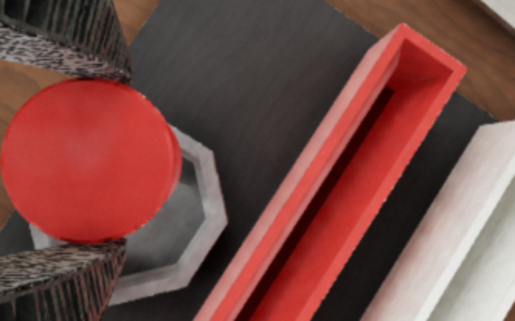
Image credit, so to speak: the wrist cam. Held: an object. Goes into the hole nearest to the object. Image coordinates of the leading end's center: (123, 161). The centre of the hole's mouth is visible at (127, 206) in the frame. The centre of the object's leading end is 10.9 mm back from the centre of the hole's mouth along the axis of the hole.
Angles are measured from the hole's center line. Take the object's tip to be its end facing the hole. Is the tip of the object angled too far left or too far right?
Too far right
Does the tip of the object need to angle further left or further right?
Further left
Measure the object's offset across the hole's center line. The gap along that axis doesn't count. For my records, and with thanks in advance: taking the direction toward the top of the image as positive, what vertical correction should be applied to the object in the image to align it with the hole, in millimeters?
-13 mm
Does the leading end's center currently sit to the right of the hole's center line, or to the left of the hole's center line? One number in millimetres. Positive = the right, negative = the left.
0
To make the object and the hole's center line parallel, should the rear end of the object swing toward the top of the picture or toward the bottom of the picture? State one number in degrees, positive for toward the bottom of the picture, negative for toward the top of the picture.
+0.2
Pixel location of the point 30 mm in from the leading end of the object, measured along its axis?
(91, 160)
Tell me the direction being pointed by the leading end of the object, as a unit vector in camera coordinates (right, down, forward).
[-0.10, 0.01, 0.99]
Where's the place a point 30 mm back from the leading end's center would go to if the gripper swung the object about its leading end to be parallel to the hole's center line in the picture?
(107, 161)
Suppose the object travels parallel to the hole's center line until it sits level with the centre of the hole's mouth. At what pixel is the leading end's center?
(128, 161)
